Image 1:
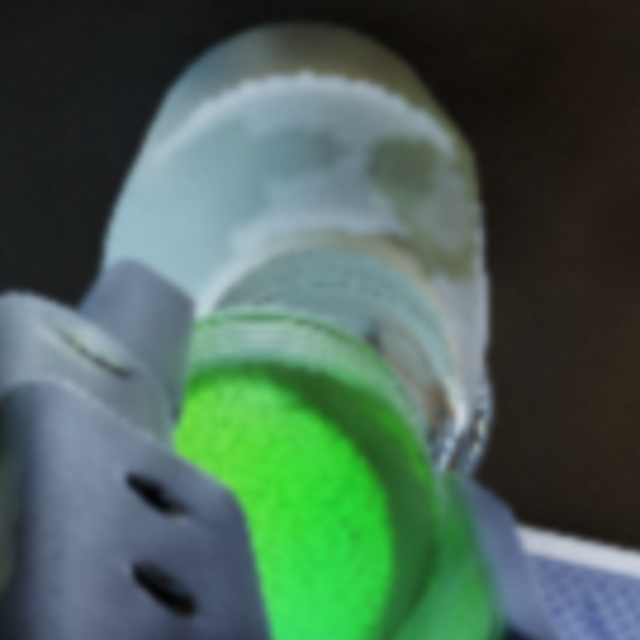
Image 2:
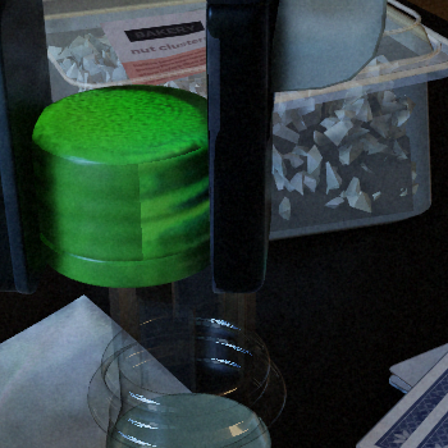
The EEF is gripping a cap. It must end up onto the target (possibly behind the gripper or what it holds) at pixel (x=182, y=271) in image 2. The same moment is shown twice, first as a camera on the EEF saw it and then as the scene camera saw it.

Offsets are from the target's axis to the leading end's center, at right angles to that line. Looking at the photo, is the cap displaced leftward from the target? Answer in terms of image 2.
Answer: Yes
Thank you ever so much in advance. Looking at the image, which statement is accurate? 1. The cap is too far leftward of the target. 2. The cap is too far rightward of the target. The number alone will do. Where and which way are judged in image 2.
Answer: 1
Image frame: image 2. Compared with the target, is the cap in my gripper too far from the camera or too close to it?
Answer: It's too close to the camera.
